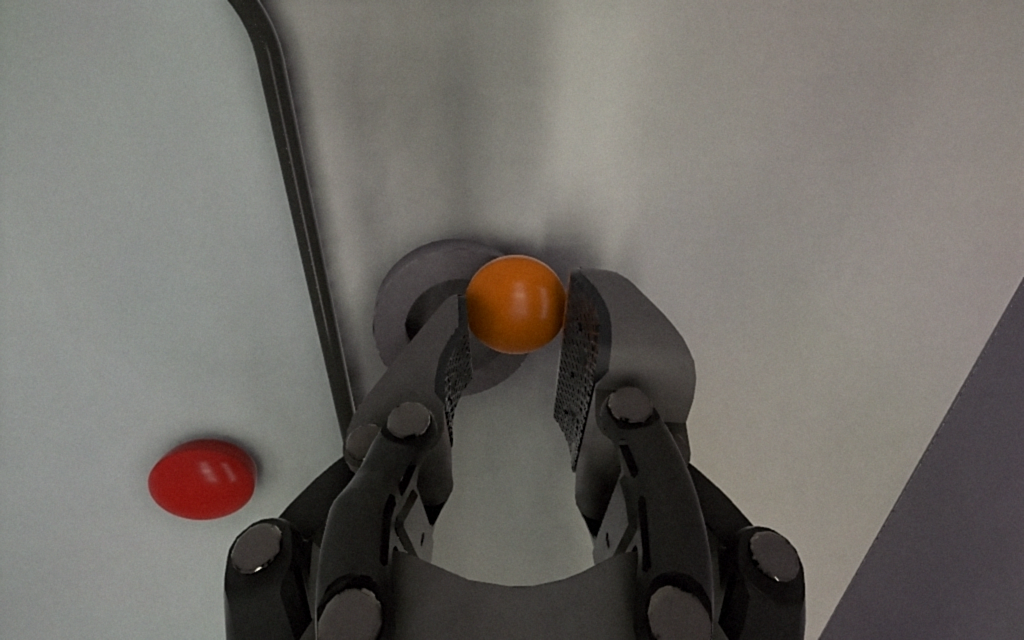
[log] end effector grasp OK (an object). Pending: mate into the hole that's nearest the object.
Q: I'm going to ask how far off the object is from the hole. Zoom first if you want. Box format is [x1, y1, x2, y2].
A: [290, 70, 690, 470]
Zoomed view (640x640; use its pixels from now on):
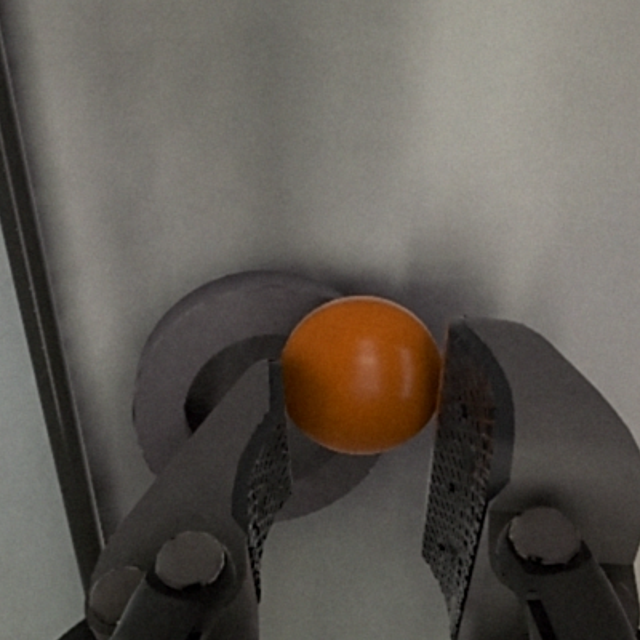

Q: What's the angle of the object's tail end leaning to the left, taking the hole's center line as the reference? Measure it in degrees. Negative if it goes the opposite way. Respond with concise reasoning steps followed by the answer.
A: Leading end at (360, 368)
10 mm back along its center line: (361, 389)
If it were straight, that would be at (373, 390)
The difference has a component of 11.5 px to the left
At about 5.63 px/mm, that's 11.5 / 5.63 = 2.0 mm
Its tail end leans asin(2.0 / 10) = 12° that way, so its leading end points to the right
Answer: 12

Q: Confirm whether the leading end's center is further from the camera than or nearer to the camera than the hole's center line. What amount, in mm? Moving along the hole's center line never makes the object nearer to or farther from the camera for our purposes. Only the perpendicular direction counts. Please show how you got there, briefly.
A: Leading end at (360, 368), hole at (271, 414)
Gap along the axis ≈ 6.2 mm
Pushed straight in, it lands at (353, 356)
Its miss has a component of 22.4 px nearer to the camera
Scale that way ≈ 4.52 px/mm
Offset = 22.4 / 4.52 = 5.0 mm
Answer: Nearer, 5.0 mm

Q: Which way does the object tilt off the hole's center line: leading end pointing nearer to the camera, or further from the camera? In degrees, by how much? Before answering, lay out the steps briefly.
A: If it were straight, the object would be seen about 27° from end-on
It's seen about 22° from end-on
Its tail end leans 27 - 22 = 5° nearer to the camera, so its leading end points further from the camera
Answer: Further, 5°

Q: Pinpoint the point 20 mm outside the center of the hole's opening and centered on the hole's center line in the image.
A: (284, 465)

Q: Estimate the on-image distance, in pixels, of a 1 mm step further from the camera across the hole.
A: 4.5

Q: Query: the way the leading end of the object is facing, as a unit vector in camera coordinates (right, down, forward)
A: [0.00, -0.41, 0.91]

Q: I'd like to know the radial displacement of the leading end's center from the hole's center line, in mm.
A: 20.2 mm
